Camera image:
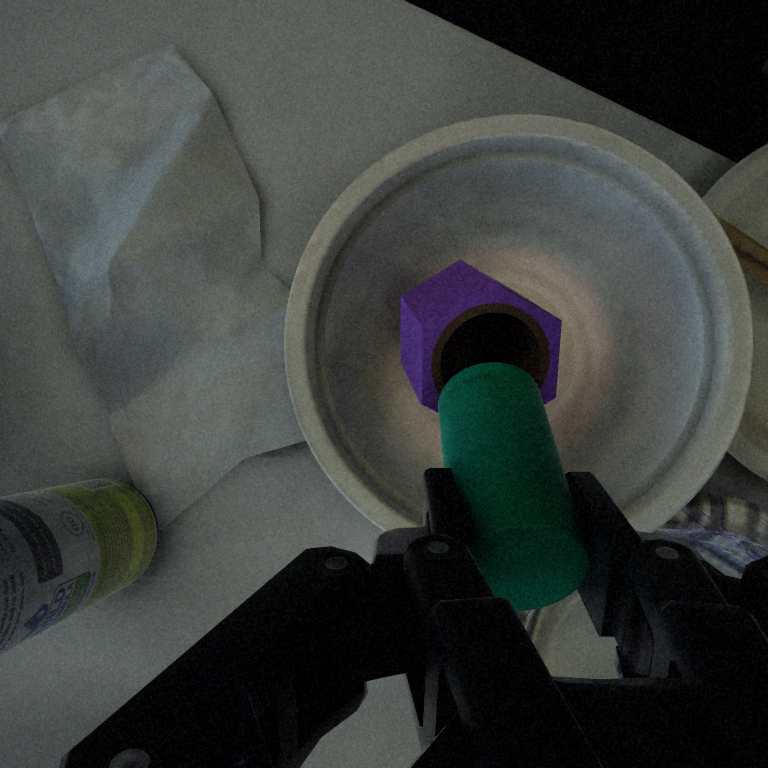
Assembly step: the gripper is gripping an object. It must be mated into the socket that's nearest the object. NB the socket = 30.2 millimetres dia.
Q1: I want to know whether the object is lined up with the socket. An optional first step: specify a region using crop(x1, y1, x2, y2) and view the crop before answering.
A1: crop(310, 330, 680, 700)
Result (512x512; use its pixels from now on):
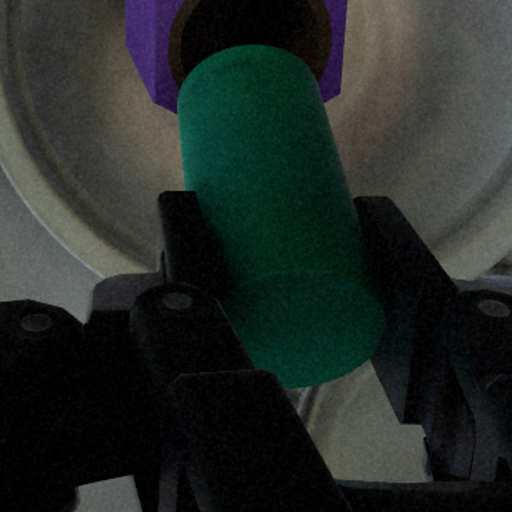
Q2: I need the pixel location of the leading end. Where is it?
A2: (247, 101)
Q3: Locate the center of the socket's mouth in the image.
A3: (250, 45)
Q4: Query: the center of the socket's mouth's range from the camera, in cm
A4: 20.2 cm
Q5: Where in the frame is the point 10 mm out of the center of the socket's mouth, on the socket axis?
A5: (263, 59)
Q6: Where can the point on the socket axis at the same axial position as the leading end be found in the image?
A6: (260, 56)
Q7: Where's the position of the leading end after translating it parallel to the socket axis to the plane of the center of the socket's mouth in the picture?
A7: (238, 89)
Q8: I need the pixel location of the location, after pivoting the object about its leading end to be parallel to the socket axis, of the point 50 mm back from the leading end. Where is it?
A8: (329, 209)
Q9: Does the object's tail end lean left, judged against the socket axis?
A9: yes
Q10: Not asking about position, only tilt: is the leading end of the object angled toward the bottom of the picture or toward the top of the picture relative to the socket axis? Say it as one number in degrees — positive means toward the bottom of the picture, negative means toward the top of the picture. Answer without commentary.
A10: -18.2
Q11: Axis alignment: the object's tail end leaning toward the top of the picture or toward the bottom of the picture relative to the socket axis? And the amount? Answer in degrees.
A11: down, 18.2 degrees
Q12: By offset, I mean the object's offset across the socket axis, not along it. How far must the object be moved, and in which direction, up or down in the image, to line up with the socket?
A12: 10 mm up
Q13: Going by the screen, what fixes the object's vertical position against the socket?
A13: Bring it higher
